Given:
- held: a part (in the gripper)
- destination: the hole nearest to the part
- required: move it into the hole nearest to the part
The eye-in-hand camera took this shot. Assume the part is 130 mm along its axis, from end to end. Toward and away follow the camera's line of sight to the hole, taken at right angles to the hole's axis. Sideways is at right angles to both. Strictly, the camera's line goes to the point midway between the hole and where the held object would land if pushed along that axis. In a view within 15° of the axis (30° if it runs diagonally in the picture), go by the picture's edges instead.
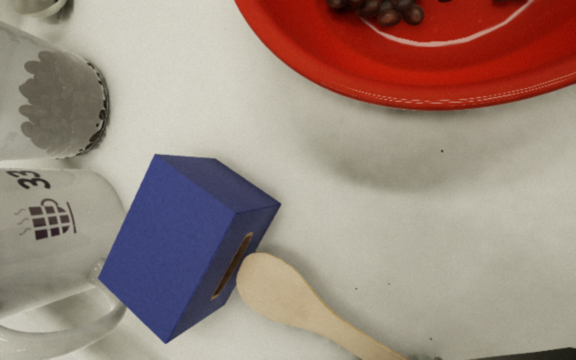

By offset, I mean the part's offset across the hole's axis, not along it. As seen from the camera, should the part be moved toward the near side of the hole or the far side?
near
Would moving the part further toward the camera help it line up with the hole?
Yes
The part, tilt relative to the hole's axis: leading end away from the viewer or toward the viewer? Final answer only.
away
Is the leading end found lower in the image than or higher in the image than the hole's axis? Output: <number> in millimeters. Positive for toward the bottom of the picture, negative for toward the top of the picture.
-1.7
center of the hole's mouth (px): (233, 265)
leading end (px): (240, 266)
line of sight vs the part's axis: 71°
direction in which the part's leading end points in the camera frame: [-0.84, -0.43, 0.33]
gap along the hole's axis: 2.0 mm
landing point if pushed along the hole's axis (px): (237, 264)
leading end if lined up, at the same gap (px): (236, 268)
